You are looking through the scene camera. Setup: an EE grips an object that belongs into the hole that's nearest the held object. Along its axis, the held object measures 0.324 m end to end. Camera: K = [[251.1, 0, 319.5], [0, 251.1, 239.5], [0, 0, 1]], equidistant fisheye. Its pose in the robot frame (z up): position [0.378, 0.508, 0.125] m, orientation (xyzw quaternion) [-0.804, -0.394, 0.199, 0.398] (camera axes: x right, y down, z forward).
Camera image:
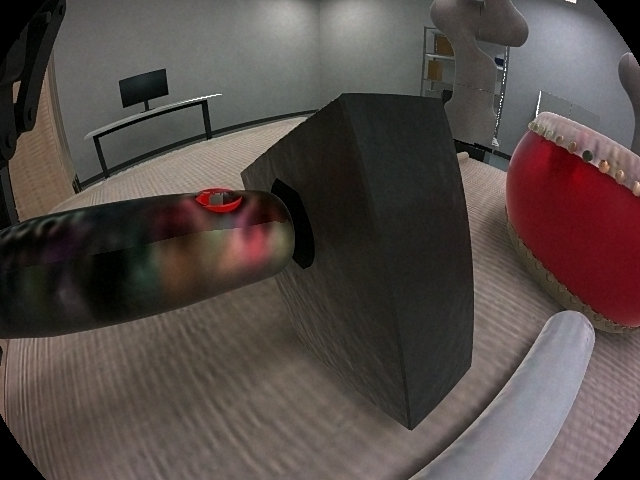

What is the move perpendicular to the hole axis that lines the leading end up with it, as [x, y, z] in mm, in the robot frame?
[-0.1, 0.0, -0.2]
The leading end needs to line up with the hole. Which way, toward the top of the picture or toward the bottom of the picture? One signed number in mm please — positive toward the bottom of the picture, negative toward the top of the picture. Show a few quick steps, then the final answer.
Leading end at (283, 227), hole at (290, 225)
Gap along the axis ≈ 2.5 mm
Pushed straight in, it lands at (290, 224)
Its miss has a component of 0.3 px toward the top of the picture
Scale that way ≈ 3.13 px/mm
Offset = 0.3 / 3.13 = 0.1 mm
So: 0.1
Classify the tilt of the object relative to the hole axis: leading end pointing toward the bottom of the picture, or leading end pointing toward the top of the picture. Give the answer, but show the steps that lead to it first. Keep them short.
Leading end at (283, 227)
50 mm back along its center line: (120, 268)
If it were straight, that would be at (132, 287)
The difference has a component of 21.6 px toward the top of the picture
At about 3.73 px/mm, that's 21.6 / 3.73 = 5.8 mm
Its back end leans asin(5.8 / 50) = 7° that way, so its leading end points toward the bottom of the picture
So: down
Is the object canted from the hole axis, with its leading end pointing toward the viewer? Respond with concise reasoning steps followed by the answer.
If it were straight, the object would be seen about 70° from end-on
It's seen about 62° from end-on
Its back end leans 70 - 62 = 8° toward the viewer, so its leading end points away from the viewer
So: no
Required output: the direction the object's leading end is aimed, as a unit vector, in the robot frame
[0.00, 0.98, -0.18]
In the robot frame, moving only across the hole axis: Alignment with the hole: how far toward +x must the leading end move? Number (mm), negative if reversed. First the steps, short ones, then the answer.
Move toward the bottom of the picture ≈ 0.1 mm, along [0.59, -0.03, -0.81]
Move away from the viewer ≈ 0.2 mm, along [-0.80, 0.04, -0.59]
x: 0.1 × 0.59 + 0.2 × -0.8 = -0.1 mm
So: -0.1
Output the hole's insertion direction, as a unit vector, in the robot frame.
[0.05, 1.00, 0.00]
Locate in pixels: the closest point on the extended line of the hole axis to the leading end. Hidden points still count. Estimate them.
(283, 227)
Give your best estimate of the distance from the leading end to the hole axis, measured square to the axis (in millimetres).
0.2
